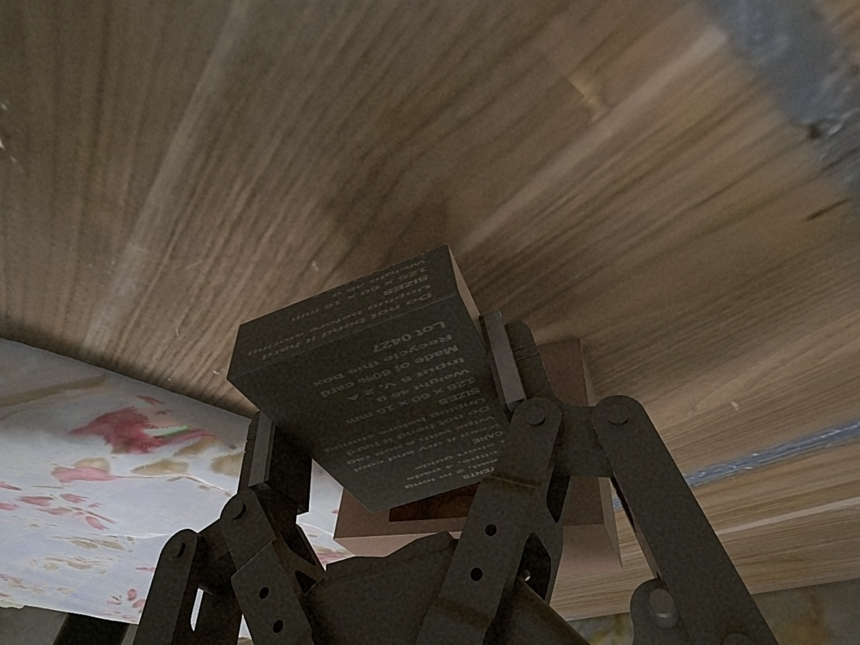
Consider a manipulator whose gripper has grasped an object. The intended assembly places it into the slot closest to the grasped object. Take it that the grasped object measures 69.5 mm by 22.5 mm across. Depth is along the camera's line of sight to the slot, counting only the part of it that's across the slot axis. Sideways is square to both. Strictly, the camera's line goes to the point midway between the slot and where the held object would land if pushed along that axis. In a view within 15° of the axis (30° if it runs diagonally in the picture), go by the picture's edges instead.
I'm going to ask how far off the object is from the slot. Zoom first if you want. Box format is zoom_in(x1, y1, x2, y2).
zoom_in(330, 290, 680, 640)
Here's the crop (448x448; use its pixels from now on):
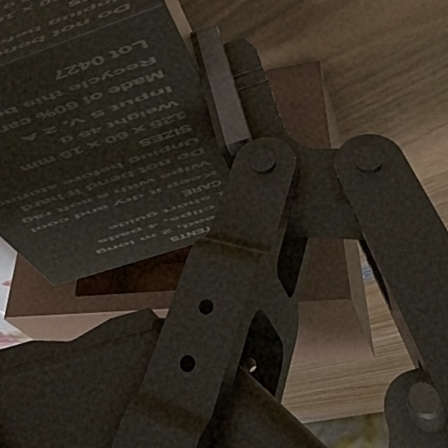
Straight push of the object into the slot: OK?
No. Turn the object 12° clockwise, as seen from its back end. Move the object 2.0 mm closer to the camera. Then guide it straight in.
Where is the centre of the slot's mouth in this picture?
(176, 253)
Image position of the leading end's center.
(153, 222)
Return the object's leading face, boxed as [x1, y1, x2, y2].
[51, 159, 269, 287]
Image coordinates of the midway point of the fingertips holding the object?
(76, 96)
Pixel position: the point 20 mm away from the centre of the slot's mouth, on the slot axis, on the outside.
(155, 226)
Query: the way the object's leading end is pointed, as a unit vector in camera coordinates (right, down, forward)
[0.37, 0.65, 0.66]
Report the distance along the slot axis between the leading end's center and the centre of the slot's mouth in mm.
19.4 mm
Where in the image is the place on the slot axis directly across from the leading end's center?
(156, 227)
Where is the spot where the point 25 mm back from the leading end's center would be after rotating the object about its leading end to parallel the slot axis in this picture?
(122, 183)
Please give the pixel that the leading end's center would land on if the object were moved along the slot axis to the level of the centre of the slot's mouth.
(173, 248)
